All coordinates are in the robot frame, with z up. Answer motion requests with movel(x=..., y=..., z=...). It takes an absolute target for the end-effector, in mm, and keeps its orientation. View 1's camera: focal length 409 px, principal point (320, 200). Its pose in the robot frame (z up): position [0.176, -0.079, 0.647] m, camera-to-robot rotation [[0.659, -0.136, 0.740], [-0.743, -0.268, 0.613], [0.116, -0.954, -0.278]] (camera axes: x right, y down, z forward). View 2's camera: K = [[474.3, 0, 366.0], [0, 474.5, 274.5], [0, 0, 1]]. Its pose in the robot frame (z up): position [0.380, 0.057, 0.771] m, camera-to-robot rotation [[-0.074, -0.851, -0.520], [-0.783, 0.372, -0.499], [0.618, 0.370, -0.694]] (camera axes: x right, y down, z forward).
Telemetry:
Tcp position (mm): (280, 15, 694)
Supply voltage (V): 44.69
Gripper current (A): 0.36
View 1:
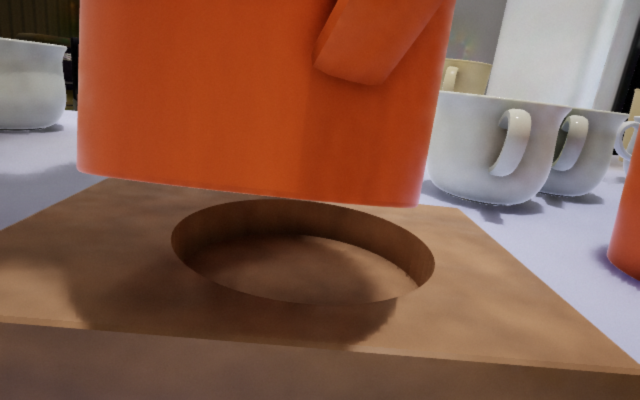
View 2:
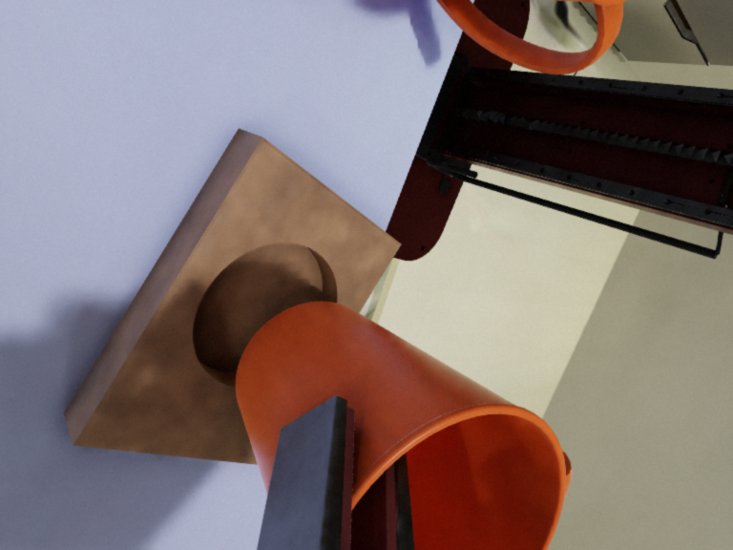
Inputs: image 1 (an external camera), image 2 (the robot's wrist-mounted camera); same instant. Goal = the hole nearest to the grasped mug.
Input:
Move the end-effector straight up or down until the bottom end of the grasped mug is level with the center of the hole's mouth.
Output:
movel(x=280, y=15, z=676)
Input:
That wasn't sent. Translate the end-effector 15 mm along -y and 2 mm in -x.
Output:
movel(x=278, y=0, z=694)
